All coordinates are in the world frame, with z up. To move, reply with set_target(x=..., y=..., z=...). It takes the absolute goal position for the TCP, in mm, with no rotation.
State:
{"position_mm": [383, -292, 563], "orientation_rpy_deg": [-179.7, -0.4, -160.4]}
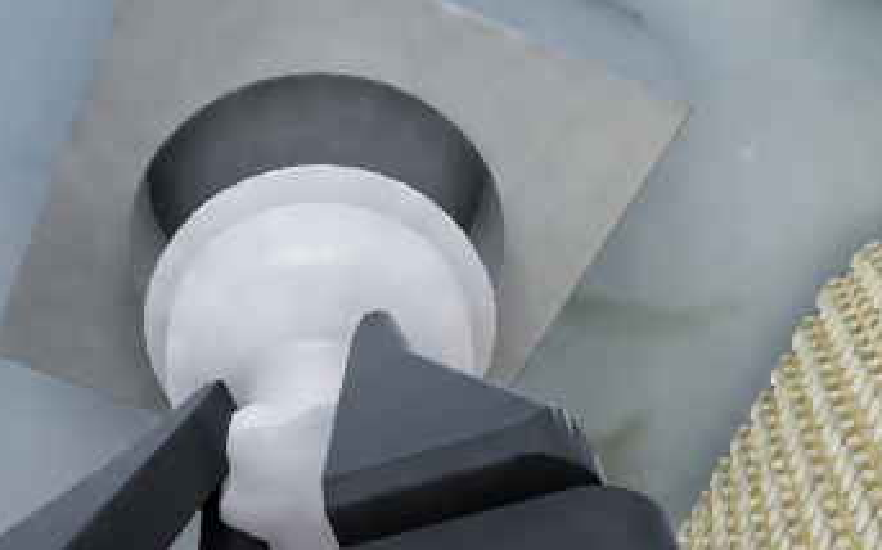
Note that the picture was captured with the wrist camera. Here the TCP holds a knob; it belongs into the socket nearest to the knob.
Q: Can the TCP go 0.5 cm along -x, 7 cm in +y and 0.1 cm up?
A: set_target(x=378, y=-222, z=564)
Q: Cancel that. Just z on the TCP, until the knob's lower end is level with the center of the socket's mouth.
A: set_target(x=383, y=-292, z=558)
